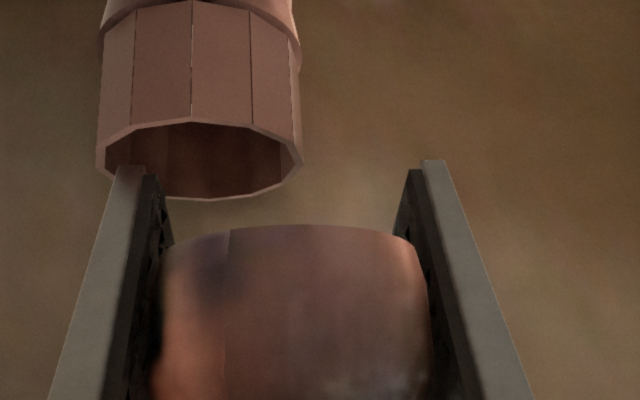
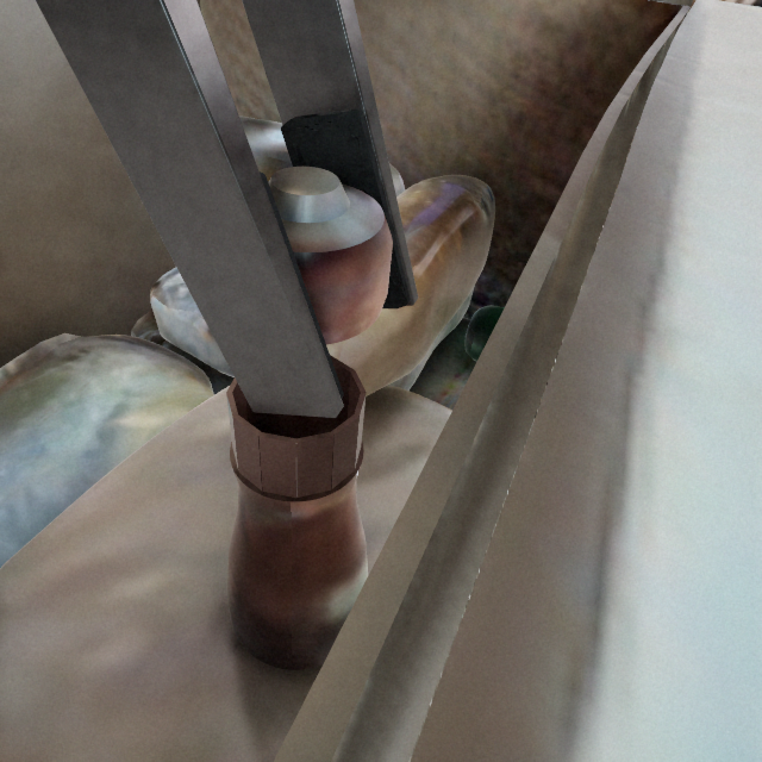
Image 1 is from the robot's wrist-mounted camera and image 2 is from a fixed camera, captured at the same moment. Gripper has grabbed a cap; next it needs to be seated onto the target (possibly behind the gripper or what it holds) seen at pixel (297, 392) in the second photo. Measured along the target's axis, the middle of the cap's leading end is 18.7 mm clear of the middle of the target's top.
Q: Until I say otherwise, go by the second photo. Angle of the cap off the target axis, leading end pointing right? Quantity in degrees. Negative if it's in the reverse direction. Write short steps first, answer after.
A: Leading end at (306, 297)
30 mm back along its center line: (305, 182)
If it were straight, that would be at (307, 181)
The difference has a component of 1.6 px left
At about 4.66 px/mm, that's 1.6 / 4.66 = 0.3 mm
Its tail end leans asin(0.3 / 30) = 1° that way, so its leading end points right
Answer: 1
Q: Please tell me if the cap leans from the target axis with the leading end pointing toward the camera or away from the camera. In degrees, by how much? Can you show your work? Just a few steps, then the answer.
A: Leading end at (306, 297)
30 mm back along its center line: (305, 182)
If it were straight, that would be at (307, 181)
The difference has a component of 1.2 px toward the camera
At about 1.88 px/mm, that's 1.2 / 1.88 = 0.6 mm
Its tail end leans asin(0.6 / 30) = 1° that way, so its leading end points away from the camera
Answer: Away, 1 deg
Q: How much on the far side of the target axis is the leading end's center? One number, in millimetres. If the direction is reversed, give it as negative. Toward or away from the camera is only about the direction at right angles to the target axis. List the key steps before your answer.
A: The second photo: leading end at (306, 297), target at (297, 392)
The first photo: leading end at (289, 262), target at (202, 166)
Let g be the gap along the axis, d the offset away from the second photo's camera, and s the offset to the right in the second photo
s ≈ 2.2 mm
In the second photo it looks 23.5 mm out along the axis: 0.74 g + 0.67 d - 0.01 s = 23.5
In the first photo it looks 14.4 mm out along the axis: 0.92 g - 0.23 d + 0.33 s = 14.4
Solving: g = 18.5 mm, d = 14.6 mm
Answer: 14.6
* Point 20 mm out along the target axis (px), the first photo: (202, 282)
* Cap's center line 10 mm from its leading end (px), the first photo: (290, 329)
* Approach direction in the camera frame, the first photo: [-0.07, -0.94, 0.34]
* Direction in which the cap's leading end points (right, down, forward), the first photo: [-0.04, -0.94, 0.34]
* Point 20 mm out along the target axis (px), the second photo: (297, 327)
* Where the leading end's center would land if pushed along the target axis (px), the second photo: (306, 356)
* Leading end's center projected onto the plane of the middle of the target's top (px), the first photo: (283, 151)
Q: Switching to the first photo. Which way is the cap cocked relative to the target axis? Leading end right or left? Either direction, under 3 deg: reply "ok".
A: ok
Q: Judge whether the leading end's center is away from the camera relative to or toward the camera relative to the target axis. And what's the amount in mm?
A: Toward, 5.7 mm
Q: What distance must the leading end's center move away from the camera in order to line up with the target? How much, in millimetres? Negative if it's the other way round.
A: 5.7
